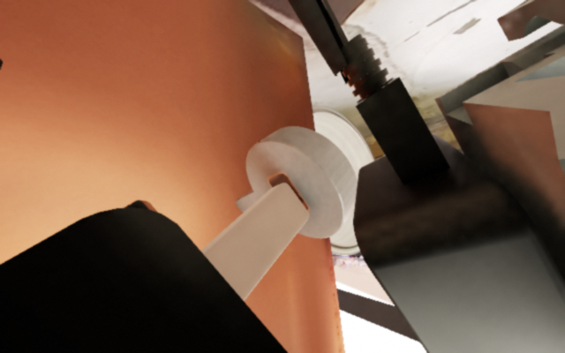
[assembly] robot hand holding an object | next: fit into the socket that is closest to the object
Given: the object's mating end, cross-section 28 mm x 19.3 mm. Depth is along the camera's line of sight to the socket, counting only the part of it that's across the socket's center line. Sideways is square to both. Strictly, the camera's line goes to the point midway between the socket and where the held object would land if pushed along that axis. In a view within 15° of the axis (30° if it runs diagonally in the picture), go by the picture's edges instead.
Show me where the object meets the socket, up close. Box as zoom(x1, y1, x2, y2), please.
zoom(200, 120, 370, 290)
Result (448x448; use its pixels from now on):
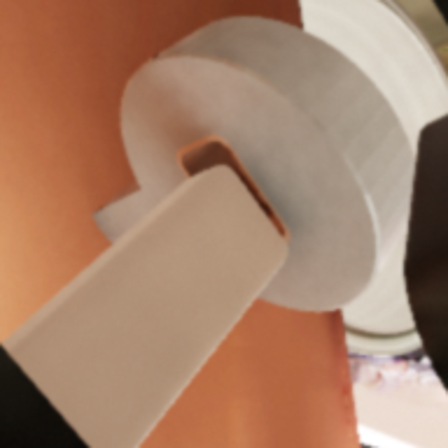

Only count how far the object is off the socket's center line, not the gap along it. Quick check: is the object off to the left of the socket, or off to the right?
It's off to the right.

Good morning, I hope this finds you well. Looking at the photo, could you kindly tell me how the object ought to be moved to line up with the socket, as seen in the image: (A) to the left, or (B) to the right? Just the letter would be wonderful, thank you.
A

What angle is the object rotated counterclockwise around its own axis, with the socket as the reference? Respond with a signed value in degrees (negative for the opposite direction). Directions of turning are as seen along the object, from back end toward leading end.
2

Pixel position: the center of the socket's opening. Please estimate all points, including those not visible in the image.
(230, 195)

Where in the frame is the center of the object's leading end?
(242, 210)

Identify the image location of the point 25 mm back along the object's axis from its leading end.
(175, 280)

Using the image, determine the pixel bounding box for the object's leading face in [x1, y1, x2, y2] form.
[192, 159, 295, 255]

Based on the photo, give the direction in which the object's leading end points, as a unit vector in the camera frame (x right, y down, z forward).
[0.60, -0.53, 0.60]

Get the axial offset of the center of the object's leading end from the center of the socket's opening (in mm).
2.1

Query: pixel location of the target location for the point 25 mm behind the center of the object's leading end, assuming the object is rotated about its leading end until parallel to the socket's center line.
(175, 280)

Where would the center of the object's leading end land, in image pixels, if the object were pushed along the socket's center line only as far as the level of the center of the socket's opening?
(247, 205)
